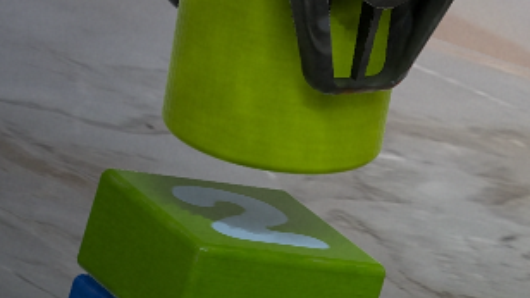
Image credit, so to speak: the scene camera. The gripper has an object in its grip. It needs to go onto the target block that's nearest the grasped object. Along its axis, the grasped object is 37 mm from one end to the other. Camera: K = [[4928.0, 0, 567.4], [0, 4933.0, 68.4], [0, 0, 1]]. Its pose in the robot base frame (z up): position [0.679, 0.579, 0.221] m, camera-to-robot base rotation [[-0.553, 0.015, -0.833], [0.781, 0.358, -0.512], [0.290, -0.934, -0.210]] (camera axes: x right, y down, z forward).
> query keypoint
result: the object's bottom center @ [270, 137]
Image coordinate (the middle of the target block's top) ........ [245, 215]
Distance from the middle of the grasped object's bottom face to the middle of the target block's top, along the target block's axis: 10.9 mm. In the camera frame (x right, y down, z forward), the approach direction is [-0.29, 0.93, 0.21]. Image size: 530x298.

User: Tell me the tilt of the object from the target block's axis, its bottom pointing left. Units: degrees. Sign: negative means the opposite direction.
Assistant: -7
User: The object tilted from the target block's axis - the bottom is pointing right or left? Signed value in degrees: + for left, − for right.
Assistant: -7
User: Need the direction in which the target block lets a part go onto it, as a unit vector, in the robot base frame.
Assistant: [0.00, 0.00, -1.00]
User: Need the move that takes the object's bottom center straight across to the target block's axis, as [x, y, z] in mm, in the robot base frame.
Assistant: [0.2, -0.2, 0.0]
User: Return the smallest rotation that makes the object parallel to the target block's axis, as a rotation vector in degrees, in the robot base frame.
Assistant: [-3, -8, 0]
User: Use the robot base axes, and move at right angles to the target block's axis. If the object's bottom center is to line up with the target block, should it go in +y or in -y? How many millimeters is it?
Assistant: -y, 0.2 mm
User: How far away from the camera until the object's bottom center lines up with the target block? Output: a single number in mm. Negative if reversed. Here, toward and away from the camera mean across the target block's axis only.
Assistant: 0.0
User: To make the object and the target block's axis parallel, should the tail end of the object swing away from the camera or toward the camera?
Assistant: Away
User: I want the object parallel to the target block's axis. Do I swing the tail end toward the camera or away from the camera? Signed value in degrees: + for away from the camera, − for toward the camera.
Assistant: 5
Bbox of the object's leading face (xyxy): [160, 97, 380, 177]
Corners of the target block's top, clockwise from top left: [98, 164], [286, 187], [392, 267], [201, 245]
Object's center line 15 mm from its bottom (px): [289, 26]
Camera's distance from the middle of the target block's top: 63.3 cm
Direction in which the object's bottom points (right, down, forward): [-0.17, 0.94, 0.30]
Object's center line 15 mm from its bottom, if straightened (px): [303, 27]
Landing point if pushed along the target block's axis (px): [247, 216]
